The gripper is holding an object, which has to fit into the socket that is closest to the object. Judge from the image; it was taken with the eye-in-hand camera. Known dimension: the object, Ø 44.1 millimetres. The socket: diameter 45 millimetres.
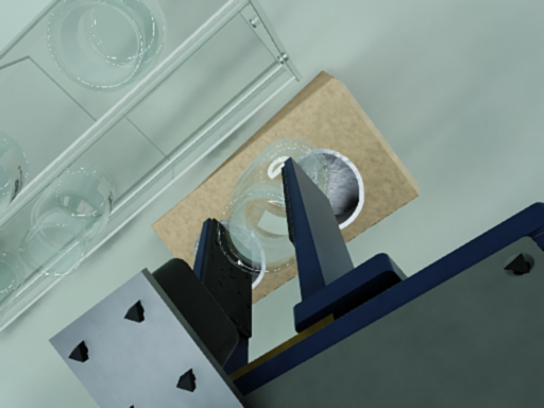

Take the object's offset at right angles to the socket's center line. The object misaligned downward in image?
No
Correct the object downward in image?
Yes
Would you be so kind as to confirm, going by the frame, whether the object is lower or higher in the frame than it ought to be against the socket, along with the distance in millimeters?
Higher, 11.4 mm
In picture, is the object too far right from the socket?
No
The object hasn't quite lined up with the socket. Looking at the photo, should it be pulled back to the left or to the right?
It should be pulled back to the right.
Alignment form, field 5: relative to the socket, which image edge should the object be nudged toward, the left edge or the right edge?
Right edge
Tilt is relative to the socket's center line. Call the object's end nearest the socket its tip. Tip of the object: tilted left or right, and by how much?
Left by 6°
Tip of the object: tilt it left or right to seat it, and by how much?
Right by 6°
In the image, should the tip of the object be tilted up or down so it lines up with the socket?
down
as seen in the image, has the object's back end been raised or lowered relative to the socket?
it's been lowered.
